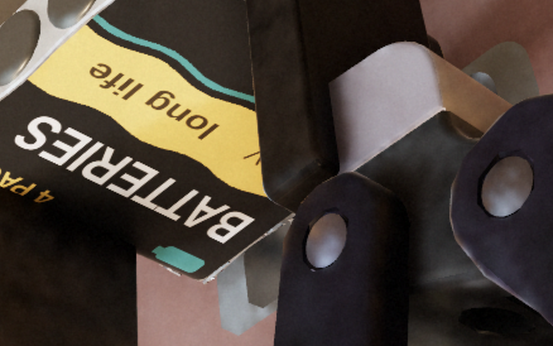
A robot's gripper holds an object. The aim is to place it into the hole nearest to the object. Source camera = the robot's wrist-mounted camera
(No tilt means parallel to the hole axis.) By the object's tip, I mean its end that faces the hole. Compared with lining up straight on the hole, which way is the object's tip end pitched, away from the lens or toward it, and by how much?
Away from the lens, 2°

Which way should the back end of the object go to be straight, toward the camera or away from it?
Away from the camera, by 2°.

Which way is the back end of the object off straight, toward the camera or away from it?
Toward the camera, by 2°.

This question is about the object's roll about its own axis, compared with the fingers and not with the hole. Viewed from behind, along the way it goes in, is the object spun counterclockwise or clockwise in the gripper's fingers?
counterclockwise

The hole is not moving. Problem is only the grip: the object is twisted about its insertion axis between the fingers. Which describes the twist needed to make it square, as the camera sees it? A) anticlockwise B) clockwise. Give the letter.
B

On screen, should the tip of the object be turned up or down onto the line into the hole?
up

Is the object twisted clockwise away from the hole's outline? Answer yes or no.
No
